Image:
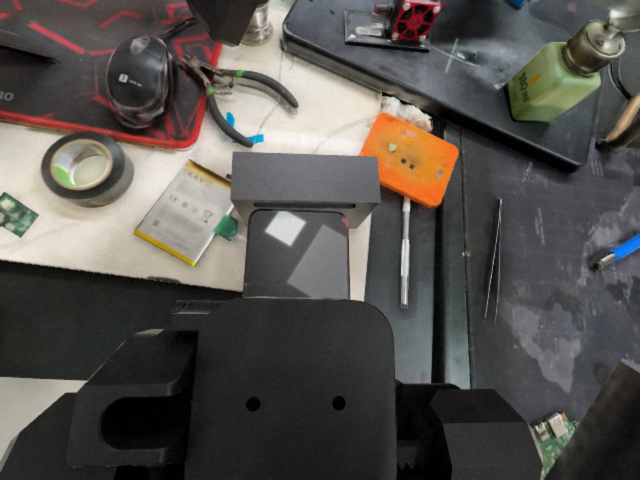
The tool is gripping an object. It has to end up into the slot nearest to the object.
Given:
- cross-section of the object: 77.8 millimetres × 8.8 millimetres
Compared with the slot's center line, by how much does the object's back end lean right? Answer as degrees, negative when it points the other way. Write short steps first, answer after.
Leading end at (299, 211)
50 mm back along its center line: (297, 273)
If it were straight, that would be at (299, 274)
The difference has a component of 1.9 px left
At about 1.34 px/mm, that's 1.9 / 1.34 = 1.4 mm
Its back end leans asin(1.4 / 50) = 2° that way, so its leading end points right
So: -2
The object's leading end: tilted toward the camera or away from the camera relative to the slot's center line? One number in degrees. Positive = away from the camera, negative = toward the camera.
2
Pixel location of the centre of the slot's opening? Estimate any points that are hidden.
(305, 205)
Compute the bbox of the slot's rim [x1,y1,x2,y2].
[254, 202, 356, 208]
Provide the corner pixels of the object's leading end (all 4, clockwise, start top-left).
(254, 207), (342, 210), (341, 214), (256, 211)
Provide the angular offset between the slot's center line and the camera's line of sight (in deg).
70 deg
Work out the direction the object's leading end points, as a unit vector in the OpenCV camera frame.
[0.00, -0.96, 0.27]
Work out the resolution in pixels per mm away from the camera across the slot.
0.4
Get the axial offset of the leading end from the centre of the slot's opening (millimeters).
3.1 mm
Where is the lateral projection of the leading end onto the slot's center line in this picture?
(305, 209)
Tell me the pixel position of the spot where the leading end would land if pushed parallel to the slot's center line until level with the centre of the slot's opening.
(299, 207)
